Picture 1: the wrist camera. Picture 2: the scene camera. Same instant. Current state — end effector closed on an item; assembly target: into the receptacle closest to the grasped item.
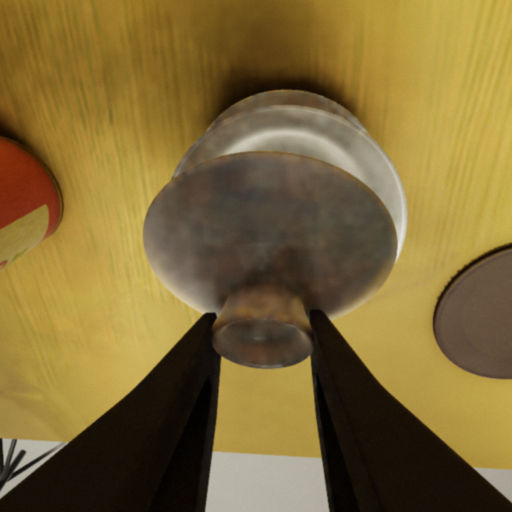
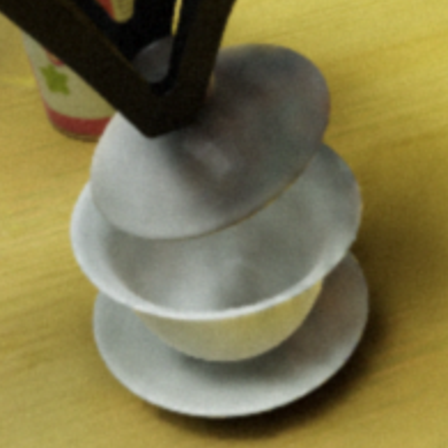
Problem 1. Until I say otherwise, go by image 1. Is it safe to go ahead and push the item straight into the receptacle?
No. Swing the item's back end 17° toward the viewer, pivoting on its leading end. Shift the item 4.5 mm to the right and 1.6 mm away from the viewer. Then push it straight in.
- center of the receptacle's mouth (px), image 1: (283,230)
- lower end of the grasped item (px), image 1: (268,256)
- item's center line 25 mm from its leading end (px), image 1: (262,331)
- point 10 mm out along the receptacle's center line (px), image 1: (283,243)
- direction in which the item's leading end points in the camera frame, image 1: [0.06, -0.66, 0.75]
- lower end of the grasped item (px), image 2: (207,138)
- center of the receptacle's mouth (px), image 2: (214,207)
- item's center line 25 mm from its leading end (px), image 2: (169,75)
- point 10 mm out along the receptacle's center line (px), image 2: (210,181)
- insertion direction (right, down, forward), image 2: [0.11, 0.72, 0.69]
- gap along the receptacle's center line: 22.3 mm
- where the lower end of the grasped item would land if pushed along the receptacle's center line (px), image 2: (216,196)
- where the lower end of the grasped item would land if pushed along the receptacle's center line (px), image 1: (271,225)
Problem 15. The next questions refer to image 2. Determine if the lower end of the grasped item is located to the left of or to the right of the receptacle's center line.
right
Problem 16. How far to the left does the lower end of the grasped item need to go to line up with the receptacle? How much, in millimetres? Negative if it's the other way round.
1.0
